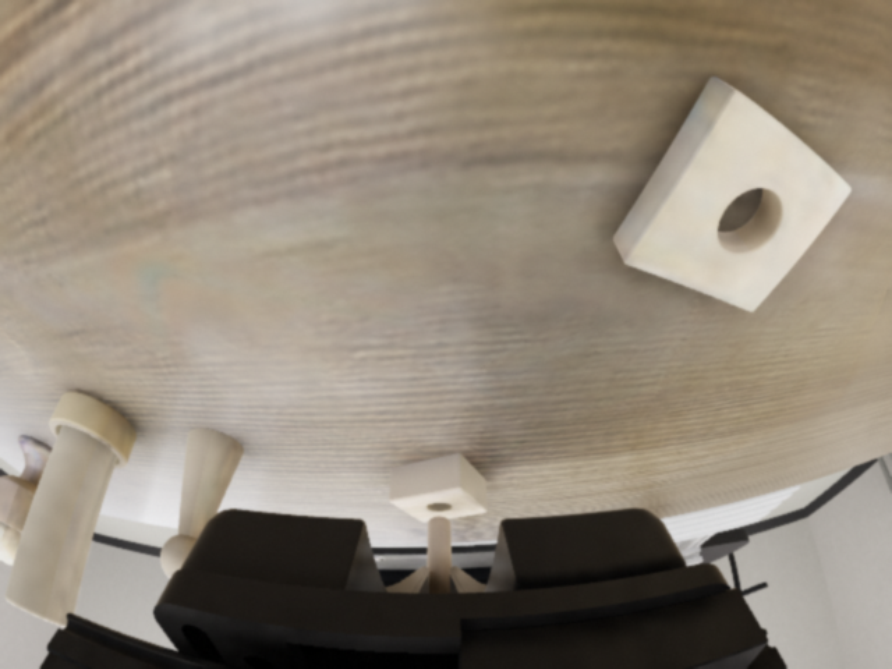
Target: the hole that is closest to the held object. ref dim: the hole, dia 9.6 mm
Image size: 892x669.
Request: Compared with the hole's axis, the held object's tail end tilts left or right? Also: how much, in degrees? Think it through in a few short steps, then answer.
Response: Leading end at (439, 522)
30 mm back along its center line: (438, 587)
If it were straight, that would be at (439, 597)
The difference has a component of 0.7 px left
At about 2.85 px/mm, that's 0.7 / 2.85 = 0.2 mm
Its tail end leans asin(0.2 / 30) = 0° that way
So: 0 degrees
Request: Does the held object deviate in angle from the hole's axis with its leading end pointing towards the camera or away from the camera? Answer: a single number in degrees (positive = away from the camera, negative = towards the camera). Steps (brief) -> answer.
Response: If it were straight, the held object would be seen about 71° from end-on
It's seen about 52° from end-on
Its tail end leans 71 - 52 = 19° towards the camera, so its leading end points away from the camera
So: 19
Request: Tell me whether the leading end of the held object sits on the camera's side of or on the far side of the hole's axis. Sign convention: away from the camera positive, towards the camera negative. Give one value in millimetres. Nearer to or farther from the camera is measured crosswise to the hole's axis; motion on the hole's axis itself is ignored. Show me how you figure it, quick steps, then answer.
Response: Leading end at (439, 522), hole at (439, 507)
Gap along the axis ≈ 6.1 mm
Pushed straight in, it lands at (439, 508)
Its miss has a component of 0.4 px away from the camera
Scale that way ≈ 0.87 px/mm
Offset = 0.4 / 0.87 = 0.5 mm
So: 0.5
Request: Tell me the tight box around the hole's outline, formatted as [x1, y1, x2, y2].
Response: [427, 503, 451, 511]
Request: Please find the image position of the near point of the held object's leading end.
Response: (439, 515)
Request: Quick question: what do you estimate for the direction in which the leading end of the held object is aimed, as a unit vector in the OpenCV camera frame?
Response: [0.00, -0.46, 0.89]
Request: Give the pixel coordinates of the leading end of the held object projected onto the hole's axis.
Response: (439, 522)
